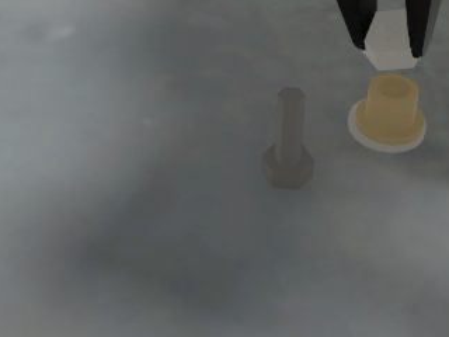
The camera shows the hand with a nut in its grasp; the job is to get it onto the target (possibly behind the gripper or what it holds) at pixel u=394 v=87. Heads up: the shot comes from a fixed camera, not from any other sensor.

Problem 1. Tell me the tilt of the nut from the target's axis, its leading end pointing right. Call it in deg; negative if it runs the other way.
13
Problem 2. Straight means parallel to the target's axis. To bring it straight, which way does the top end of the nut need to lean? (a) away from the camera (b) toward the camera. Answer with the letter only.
a
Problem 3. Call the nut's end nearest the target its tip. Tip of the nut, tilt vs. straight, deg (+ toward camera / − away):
-14°
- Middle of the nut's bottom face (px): (395, 48)
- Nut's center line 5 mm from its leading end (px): (391, 30)
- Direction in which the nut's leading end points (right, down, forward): [0.27, 0.71, 0.65]
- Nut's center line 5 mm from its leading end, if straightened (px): (398, 26)
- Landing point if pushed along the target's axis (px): (390, 83)
